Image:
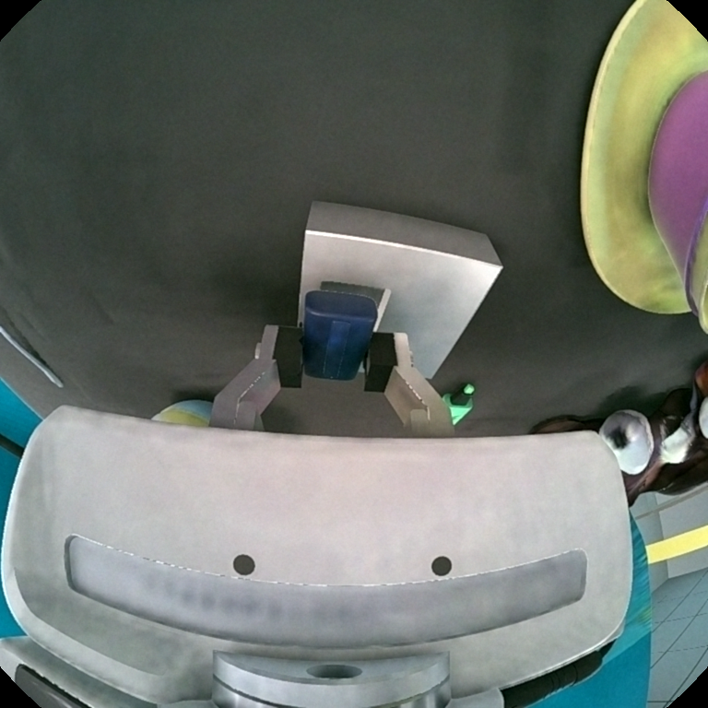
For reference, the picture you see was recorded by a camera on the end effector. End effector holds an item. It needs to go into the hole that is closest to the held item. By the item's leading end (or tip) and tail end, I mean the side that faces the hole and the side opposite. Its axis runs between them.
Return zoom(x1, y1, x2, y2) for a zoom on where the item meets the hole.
zoom(260, 220, 430, 390)
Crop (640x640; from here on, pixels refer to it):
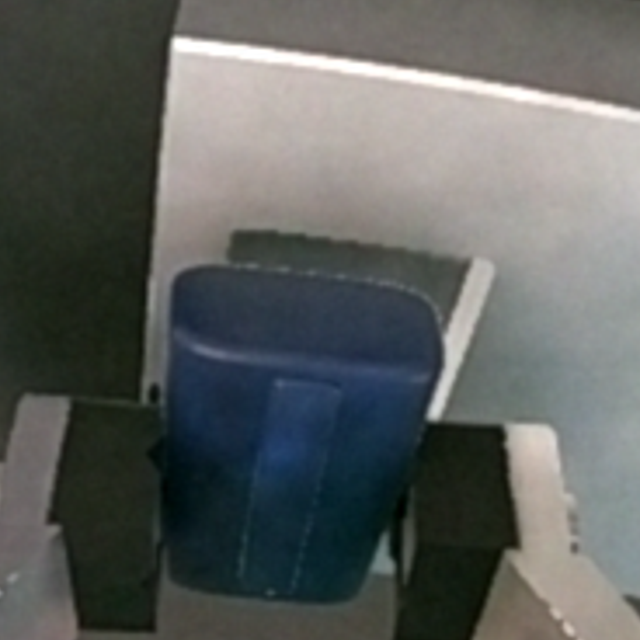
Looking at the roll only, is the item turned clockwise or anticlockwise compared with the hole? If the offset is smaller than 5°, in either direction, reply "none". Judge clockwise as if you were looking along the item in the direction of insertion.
none
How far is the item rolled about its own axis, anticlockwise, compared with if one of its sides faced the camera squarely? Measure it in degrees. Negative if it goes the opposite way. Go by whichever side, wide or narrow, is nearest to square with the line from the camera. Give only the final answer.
-5
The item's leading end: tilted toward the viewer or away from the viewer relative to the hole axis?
away
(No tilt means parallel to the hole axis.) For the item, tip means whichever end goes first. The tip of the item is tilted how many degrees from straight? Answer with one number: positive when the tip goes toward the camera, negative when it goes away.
-2°
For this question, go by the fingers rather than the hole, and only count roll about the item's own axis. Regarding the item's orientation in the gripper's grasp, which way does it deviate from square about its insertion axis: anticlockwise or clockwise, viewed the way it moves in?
Clockwise
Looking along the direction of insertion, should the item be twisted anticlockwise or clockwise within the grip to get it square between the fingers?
anticlockwise
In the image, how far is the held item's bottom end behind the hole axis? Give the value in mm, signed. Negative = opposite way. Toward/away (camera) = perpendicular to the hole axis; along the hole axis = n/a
-3.4
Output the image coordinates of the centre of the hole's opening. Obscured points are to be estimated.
(333, 377)
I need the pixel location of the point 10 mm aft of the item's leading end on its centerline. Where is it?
(278, 477)
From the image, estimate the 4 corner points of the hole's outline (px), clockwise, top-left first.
(230, 225), (497, 261), (413, 497), (197, 474)
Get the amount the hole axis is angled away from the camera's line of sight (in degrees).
48
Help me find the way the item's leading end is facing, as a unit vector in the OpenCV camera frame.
[0.00, -0.78, 0.63]
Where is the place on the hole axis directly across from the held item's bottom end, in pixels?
(332, 426)
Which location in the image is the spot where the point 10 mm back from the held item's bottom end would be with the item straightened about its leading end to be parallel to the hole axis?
(278, 480)
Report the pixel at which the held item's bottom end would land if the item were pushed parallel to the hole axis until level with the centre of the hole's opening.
(285, 354)
